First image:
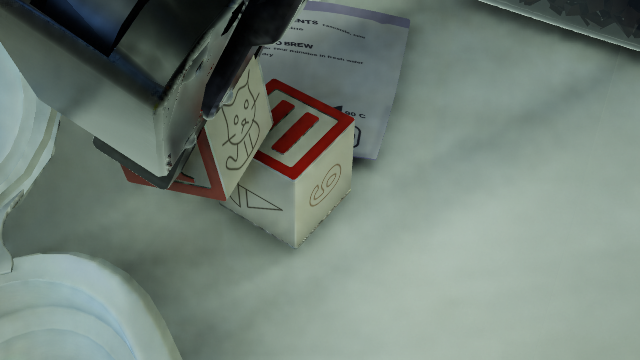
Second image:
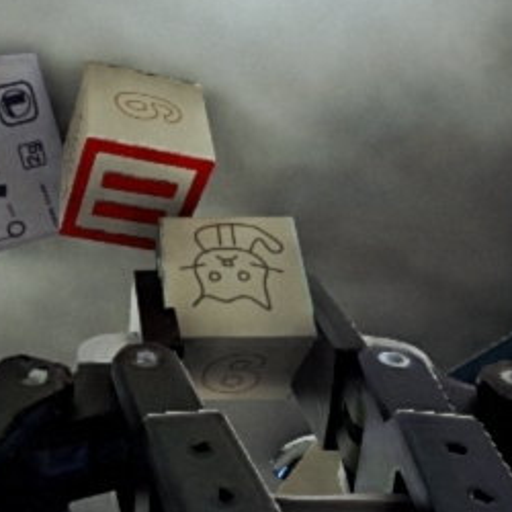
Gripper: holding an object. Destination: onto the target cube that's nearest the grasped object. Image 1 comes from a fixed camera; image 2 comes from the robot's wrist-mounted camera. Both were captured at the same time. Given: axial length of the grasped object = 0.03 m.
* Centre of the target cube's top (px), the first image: (283, 125)
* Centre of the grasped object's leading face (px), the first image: (202, 152)
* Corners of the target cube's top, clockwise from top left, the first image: (208, 132), (273, 76), (356, 117), (294, 180)
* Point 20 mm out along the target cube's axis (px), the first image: (282, 70)
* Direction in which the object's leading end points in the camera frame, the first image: [0.13, 0.70, 0.70]
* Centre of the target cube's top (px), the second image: (134, 200)
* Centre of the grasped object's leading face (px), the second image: (217, 254)
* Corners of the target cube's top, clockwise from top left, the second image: (86, 136), (218, 161), (175, 256), (57, 236)
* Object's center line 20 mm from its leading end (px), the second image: (227, 329)
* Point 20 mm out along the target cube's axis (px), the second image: (139, 265)
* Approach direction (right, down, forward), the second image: [-0.02, -0.66, 0.75]
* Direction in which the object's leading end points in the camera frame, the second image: [-0.01, -0.77, 0.63]
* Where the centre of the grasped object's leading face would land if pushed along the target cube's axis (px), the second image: (216, 246)
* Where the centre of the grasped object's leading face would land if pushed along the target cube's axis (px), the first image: (203, 159)

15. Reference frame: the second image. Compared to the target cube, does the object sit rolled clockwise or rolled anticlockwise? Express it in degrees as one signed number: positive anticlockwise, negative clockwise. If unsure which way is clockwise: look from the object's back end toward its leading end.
15

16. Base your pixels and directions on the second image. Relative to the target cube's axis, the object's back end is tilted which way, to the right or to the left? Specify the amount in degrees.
Left, 2°

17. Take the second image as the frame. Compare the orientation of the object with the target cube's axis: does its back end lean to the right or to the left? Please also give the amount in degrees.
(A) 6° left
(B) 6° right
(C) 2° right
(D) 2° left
D

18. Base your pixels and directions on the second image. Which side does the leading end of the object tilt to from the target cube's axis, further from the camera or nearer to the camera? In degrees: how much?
Nearer, 9°

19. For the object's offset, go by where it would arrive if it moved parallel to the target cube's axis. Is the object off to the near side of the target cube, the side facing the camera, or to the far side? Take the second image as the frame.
far
